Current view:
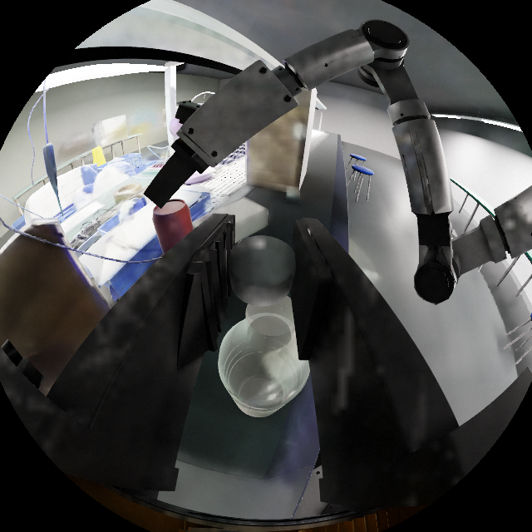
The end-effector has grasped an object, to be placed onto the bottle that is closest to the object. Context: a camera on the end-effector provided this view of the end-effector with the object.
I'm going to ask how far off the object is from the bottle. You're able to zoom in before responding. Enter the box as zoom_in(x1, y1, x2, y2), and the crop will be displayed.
zoom_in(200, 210, 320, 330)
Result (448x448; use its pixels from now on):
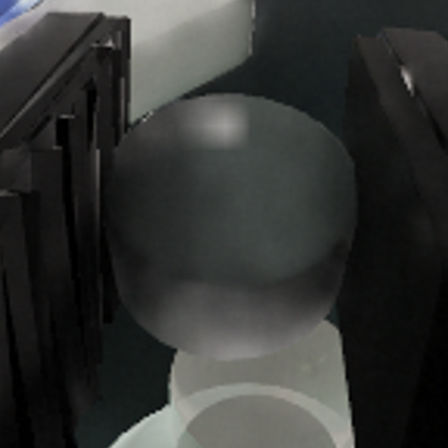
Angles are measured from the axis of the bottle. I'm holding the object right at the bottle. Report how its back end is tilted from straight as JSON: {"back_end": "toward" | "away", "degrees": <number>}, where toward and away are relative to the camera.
{"back_end": "toward", "degrees": 7}
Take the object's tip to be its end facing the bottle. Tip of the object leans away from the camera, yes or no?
Yes
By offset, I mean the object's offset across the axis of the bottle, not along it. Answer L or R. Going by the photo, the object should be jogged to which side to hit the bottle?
R
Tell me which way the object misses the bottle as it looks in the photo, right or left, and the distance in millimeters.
Left, 6 millimeters
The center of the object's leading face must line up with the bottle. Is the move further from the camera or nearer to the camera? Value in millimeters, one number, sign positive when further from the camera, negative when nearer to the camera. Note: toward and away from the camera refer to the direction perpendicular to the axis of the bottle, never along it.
-9
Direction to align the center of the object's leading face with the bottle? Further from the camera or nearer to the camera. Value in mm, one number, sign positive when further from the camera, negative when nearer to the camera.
-9
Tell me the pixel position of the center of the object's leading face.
x=228, y=261
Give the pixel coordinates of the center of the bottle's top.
x=270, y=380
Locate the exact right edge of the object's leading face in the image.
x=342, y=272
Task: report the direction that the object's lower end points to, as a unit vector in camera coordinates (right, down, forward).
[-0.04, 0.63, 0.78]
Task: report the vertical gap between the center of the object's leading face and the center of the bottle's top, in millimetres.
9 mm
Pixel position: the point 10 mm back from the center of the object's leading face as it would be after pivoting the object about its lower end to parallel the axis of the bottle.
x=232, y=194
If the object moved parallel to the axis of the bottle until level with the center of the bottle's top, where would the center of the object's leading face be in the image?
x=225, y=310
